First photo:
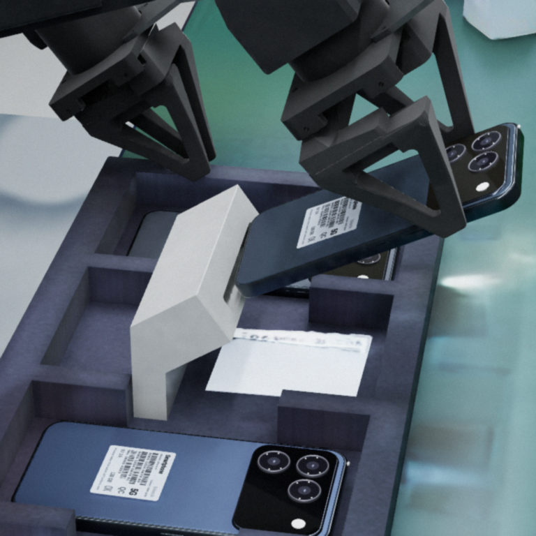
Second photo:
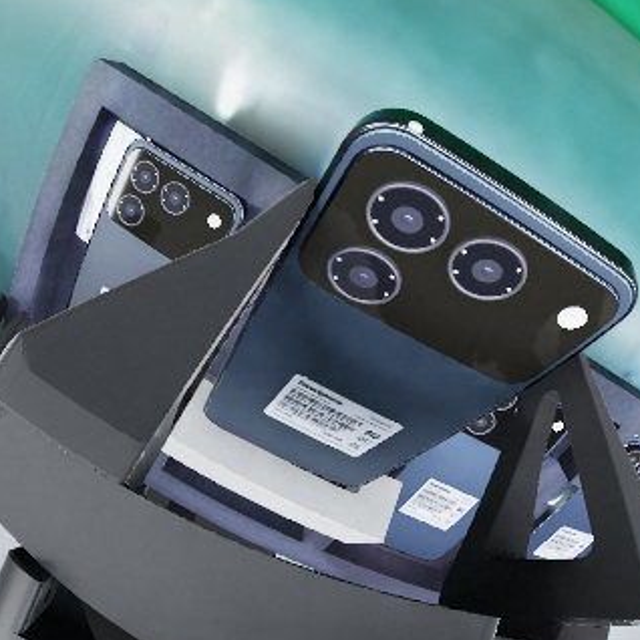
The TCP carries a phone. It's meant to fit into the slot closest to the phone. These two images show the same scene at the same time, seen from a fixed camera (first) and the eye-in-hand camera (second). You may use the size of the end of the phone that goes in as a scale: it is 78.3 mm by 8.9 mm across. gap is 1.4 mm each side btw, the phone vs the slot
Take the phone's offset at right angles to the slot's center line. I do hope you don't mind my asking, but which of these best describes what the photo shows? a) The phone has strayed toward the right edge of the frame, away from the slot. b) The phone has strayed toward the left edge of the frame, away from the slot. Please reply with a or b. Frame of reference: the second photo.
b
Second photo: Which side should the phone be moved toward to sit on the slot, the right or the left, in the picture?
right
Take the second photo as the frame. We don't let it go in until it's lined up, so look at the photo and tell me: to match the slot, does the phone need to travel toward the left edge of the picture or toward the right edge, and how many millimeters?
Toward the right edge, 2.7 mm
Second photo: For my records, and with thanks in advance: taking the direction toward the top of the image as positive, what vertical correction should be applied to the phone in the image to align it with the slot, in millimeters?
+2.3 mm
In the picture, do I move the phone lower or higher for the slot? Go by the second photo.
Move it higher in the picture.
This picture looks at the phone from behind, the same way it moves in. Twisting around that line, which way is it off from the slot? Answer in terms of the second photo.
Counterclockwise.
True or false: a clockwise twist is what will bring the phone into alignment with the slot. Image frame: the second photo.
True
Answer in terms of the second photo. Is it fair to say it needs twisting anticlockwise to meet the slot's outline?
No
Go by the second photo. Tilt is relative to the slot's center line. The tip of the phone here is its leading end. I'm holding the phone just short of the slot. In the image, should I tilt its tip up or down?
Up
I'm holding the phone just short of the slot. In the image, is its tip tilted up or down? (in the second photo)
Down
